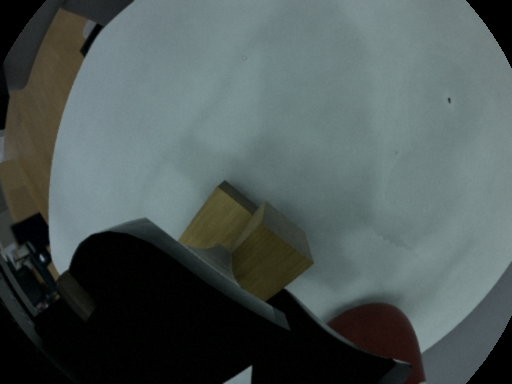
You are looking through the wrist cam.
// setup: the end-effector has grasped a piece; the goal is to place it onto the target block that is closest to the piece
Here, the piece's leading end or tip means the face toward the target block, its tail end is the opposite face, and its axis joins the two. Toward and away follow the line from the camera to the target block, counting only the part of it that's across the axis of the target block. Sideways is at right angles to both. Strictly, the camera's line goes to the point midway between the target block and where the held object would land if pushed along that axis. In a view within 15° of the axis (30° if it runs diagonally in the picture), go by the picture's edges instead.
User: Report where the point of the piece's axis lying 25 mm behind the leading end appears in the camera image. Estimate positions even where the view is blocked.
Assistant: (245, 281)
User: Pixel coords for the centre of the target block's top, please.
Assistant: (208, 237)
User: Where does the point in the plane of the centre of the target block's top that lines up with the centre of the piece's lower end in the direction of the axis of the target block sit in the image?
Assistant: (252, 251)
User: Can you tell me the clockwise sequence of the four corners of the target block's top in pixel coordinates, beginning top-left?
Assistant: (217, 184), (259, 218), (204, 276), (170, 250)
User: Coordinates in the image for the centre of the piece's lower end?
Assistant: (252, 252)
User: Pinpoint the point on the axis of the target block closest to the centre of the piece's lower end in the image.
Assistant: (208, 238)
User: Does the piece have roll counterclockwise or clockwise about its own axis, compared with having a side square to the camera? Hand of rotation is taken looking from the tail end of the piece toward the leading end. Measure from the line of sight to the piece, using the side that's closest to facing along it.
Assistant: clockwise
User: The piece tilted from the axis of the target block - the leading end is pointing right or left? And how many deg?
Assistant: left, 0.6°
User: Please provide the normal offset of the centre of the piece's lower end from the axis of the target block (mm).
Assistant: 26.4 mm
